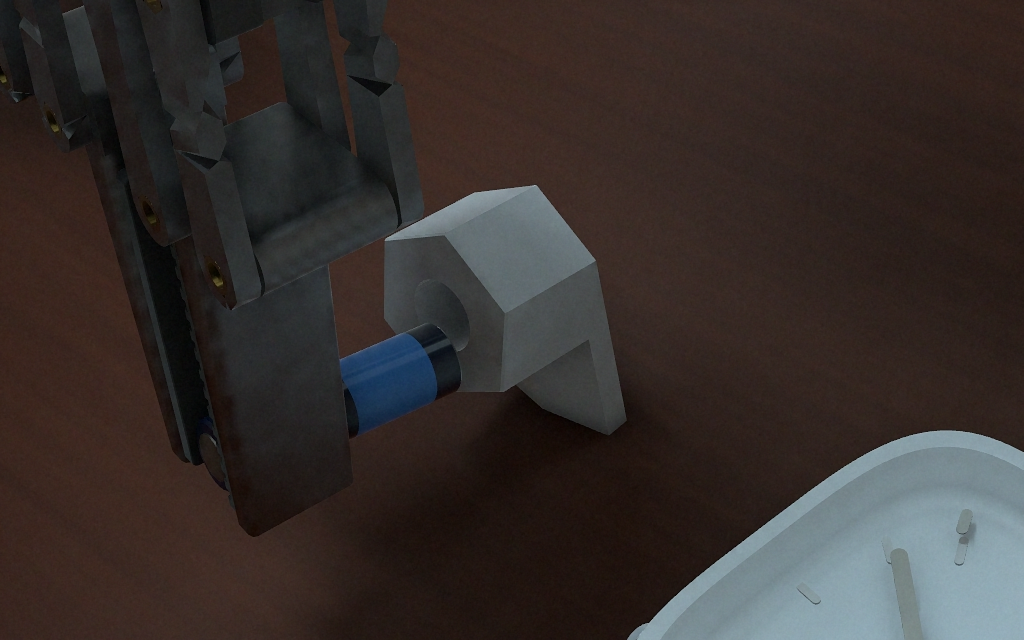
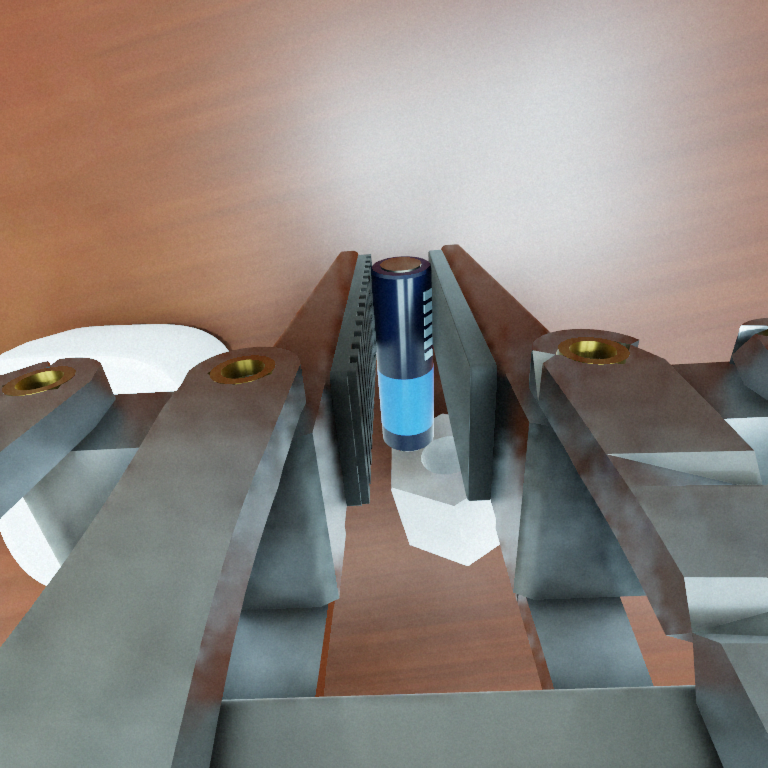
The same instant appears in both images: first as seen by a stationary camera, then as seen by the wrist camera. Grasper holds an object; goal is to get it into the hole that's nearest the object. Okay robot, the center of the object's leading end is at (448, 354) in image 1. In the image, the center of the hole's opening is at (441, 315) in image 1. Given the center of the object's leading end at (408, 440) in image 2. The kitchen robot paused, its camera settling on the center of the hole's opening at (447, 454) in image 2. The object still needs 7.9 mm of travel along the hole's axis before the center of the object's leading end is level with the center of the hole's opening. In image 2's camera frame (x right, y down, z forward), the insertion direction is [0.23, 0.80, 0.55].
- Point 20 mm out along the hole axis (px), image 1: (365, 358)
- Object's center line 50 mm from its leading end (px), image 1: (213, 457)
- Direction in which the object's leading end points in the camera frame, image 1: [0.80, -0.35, 0.48]
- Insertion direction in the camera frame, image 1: [0.69, -0.40, 0.60]
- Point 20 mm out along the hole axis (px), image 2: (435, 399)
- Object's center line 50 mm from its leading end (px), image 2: (400, 264)
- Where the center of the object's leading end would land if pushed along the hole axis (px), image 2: (414, 460)
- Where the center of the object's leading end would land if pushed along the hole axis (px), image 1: (477, 336)
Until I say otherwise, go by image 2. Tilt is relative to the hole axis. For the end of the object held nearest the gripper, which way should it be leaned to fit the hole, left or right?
left
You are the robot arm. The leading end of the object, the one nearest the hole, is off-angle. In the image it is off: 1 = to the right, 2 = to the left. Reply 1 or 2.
2
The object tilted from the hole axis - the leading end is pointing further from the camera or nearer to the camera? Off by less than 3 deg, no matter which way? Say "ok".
ok
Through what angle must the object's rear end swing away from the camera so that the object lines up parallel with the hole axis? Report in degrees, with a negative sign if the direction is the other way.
-1
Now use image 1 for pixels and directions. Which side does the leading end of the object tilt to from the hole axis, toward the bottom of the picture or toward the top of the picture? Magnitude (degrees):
Down, 6 deg
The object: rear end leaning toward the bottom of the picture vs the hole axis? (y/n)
No
